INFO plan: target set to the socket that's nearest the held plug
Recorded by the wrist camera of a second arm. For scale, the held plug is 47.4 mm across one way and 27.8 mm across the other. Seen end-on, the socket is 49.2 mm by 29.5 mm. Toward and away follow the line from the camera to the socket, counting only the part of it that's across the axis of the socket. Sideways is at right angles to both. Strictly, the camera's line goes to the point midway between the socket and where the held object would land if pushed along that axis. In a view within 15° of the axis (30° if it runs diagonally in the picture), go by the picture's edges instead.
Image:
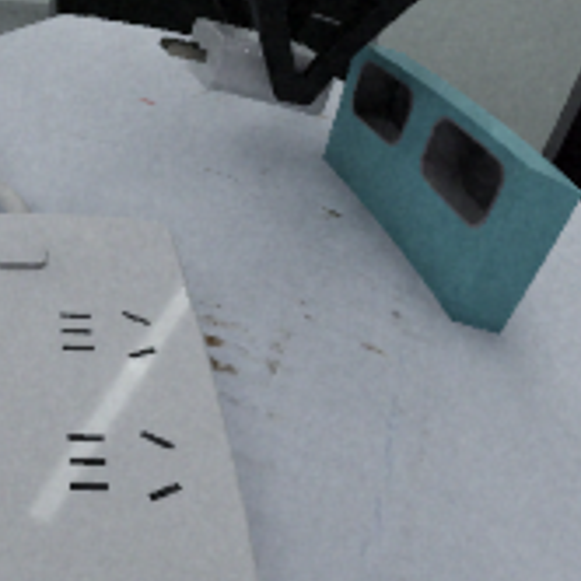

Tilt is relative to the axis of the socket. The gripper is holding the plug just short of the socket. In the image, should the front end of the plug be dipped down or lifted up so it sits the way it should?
up

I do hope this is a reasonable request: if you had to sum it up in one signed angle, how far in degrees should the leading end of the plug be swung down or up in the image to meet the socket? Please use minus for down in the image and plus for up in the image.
+4°

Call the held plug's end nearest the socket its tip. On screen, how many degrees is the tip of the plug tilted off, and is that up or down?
4°, down
